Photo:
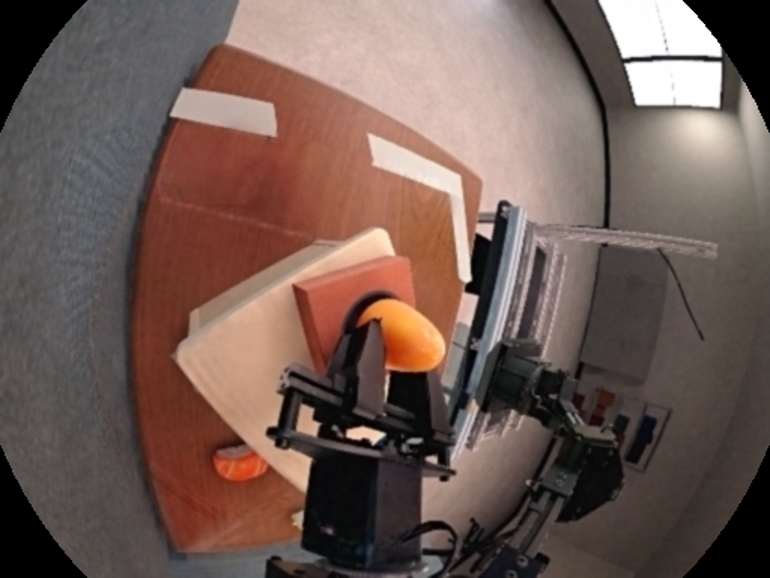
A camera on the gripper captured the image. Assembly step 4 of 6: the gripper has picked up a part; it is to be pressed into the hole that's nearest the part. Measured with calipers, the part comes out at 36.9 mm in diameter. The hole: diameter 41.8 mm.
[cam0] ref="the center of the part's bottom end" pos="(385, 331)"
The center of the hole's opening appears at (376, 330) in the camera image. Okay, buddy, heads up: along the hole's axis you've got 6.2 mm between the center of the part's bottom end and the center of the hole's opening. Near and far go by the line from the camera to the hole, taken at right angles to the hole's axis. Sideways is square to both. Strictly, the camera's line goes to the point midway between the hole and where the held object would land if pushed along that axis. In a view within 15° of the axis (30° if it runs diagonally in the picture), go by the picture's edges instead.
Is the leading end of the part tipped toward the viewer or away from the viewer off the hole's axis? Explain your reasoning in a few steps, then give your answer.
Leading end at (385, 331)
30 mm back along its center line: (416, 345)
If it were straight, that would be at (423, 349)
The difference has a component of 6.6 px toward the viewer
At about 1.41 px/mm, that's 6.6 / 1.41 = 4.7 mm
Its rear end leans asin(4.7 / 30) = 9° that way, so its leading end points away from the viewer
Final answer: away
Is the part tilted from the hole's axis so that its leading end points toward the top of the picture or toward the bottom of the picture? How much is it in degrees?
0 deg
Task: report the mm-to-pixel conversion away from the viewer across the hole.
1.4
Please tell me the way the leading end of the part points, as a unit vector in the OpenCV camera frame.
[-0.49, -0.09, 0.87]
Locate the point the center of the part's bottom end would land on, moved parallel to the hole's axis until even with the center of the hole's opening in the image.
(378, 328)
